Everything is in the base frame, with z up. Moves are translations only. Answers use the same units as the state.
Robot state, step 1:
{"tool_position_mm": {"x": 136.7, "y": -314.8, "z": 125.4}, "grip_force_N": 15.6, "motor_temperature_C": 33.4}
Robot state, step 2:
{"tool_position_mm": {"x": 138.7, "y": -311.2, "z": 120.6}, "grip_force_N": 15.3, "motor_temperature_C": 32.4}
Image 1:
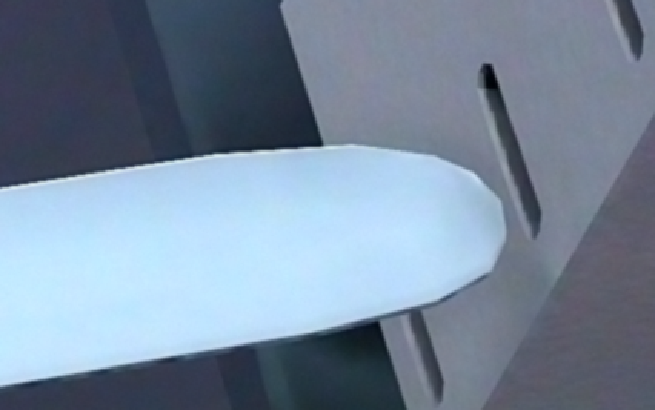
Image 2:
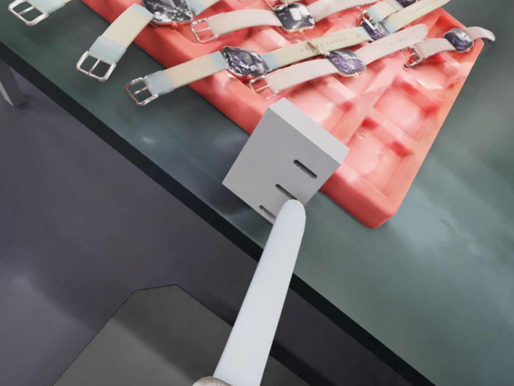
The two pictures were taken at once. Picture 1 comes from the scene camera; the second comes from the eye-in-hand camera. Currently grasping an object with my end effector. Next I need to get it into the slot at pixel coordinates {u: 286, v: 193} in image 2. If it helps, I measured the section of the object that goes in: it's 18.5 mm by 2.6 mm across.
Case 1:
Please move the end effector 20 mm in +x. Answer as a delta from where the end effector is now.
{"x": 20.0, "y": 0.0, "z": 0.0}
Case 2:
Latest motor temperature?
32.4 C
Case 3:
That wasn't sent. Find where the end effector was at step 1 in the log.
{"x": 136.7, "y": -314.8, "z": 125.4}
